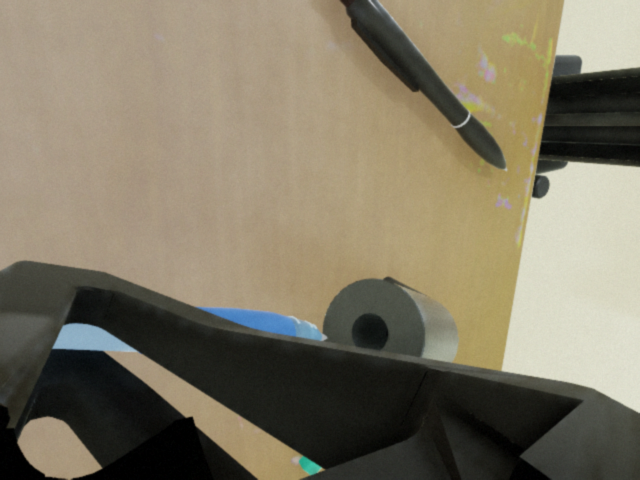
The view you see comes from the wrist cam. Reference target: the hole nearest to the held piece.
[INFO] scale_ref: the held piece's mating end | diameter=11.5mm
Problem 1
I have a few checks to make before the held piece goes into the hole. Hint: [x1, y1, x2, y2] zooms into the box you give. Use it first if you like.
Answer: [260, 250, 400, 390]
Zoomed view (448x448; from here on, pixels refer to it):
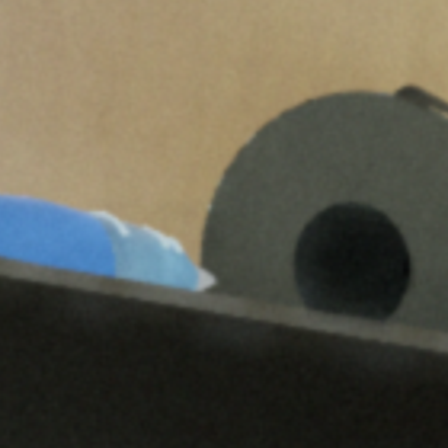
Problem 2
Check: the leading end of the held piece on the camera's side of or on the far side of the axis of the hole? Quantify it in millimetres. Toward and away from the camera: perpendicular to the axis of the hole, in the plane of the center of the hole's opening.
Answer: 6.1 mm to the far side
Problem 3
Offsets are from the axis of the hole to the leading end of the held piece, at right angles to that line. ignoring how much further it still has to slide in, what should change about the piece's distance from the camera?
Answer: make it closer
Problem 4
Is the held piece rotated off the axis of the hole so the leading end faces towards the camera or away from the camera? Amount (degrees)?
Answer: 9.3° towards
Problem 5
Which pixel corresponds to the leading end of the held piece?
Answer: (212, 280)
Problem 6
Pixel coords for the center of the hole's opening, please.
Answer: (350, 265)
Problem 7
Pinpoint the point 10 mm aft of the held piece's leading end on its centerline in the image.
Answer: (141, 276)
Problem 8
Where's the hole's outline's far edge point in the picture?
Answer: (292, 263)
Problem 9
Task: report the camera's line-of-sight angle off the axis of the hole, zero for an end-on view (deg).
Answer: 22.9
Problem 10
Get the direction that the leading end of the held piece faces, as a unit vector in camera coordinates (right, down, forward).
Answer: [0.63, 0.22, 0.74]
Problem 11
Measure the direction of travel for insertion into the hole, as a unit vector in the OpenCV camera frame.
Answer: [0.50, 0.23, 0.83]
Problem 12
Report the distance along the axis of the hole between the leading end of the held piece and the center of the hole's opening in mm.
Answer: 18.6 mm
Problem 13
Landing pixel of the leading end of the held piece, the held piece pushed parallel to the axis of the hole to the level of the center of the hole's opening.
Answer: (297, 282)
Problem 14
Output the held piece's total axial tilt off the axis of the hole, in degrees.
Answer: 9.3
